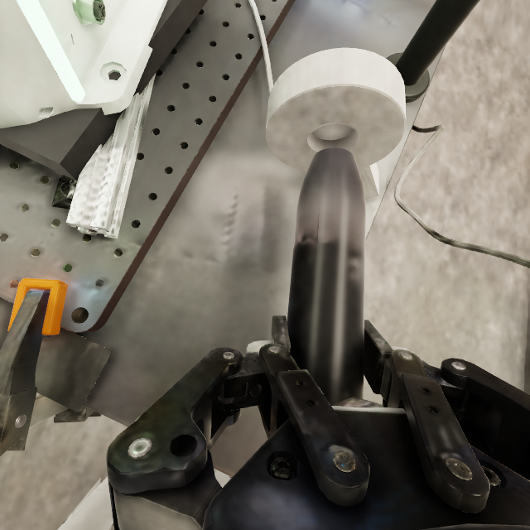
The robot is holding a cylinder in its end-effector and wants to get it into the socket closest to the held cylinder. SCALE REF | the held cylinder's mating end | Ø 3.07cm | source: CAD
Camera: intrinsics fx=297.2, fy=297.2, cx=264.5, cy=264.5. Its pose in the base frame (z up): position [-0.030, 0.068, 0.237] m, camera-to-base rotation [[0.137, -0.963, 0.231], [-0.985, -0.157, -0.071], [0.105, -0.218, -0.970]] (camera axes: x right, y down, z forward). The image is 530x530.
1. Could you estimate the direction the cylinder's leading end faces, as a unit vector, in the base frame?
[1.00, 0.03, -0.03]

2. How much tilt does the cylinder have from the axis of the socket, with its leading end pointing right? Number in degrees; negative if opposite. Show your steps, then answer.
Leading end at [332, 158]
50 mm back along its center line: [328, 235]
If it were straight, that would be at [330, 236]
The difference has a component of 1.9 px left
At about 1.81 px/mm, that's 1.9 / 1.81 = 1.0 mm
Its rear end leans asin(1.0 / 50) = 1° that way, so its leading end points right
So: +1

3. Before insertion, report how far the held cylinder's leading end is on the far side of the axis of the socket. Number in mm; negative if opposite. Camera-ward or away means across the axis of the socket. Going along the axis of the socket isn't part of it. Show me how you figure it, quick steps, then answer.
Leading end at [332, 158], socket at [332, 139]
Gap along the axis ≈ 16.9 mm
Pushed straight in, it lands at [333, 134]
Its miss has a component of 5.1 px closer to the camera
Scale that way ≈ 1.03 px/mm
Offset = 5.1 / 1.03 = 5.0 mm
So: -5.0

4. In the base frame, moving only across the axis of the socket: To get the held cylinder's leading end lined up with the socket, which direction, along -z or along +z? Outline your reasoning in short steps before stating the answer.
Move right ≈ -0.8 mm, along [0.06, -0.95, 0.30]
Move farther from the camera ≈ 5.0 mm, along [0.02, -0.30, -0.95]
z: -0.8 × 0.3 + 5.0 × -0.95 = -5.0 mm
So: -z

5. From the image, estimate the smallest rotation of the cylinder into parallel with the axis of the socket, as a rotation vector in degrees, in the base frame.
[0, -2, 2]

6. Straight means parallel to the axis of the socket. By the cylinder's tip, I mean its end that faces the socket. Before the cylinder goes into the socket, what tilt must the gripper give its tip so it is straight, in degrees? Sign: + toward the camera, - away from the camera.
+2°

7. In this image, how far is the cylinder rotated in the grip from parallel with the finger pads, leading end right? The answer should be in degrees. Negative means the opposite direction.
+3

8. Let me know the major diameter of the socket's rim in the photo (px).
51 px

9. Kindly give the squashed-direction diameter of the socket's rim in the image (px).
31 px

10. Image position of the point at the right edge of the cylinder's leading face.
[354, 157]

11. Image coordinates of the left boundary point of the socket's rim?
[307, 141]

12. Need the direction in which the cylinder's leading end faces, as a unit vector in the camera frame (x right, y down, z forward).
[0.10, -0.96, 0.25]

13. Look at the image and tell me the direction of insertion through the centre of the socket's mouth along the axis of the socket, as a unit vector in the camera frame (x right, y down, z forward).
[0.08, -0.97, 0.23]

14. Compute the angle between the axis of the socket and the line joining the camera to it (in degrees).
54 deg

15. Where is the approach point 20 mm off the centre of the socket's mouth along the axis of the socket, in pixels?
[331, 167]

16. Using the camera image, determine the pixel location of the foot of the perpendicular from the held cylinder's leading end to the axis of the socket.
[331, 163]
